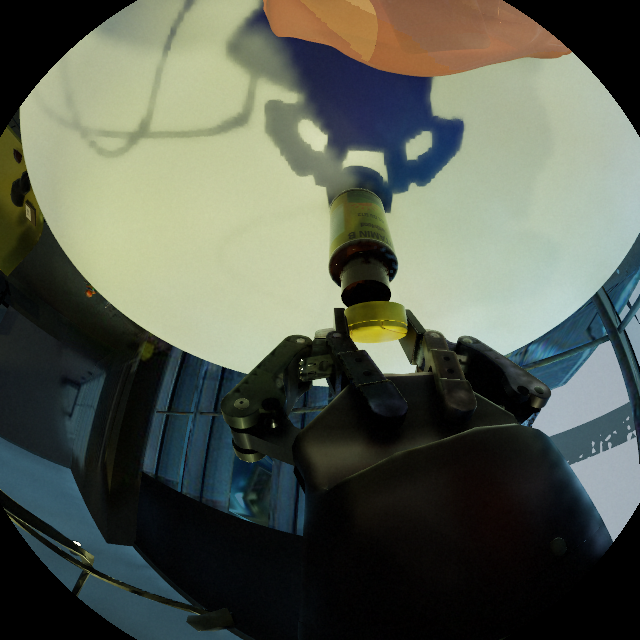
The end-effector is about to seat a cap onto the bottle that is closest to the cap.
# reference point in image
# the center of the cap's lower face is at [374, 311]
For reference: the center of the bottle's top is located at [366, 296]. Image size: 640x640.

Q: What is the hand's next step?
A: Swing the cap's rear end 18 deg to the near side, pivoting on its leading end. Shift the cap 4.4 mm left and 6.2 mm to the near side. Then slide it straight on.

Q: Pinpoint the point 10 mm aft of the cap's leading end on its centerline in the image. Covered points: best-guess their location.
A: [375, 326]

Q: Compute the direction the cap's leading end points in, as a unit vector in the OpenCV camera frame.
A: [0.00, -0.96, 0.27]

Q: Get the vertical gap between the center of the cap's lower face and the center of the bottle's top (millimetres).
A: 7.7

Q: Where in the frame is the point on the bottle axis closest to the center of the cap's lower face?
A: [367, 306]

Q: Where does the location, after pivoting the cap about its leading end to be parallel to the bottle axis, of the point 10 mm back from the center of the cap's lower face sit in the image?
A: [375, 324]
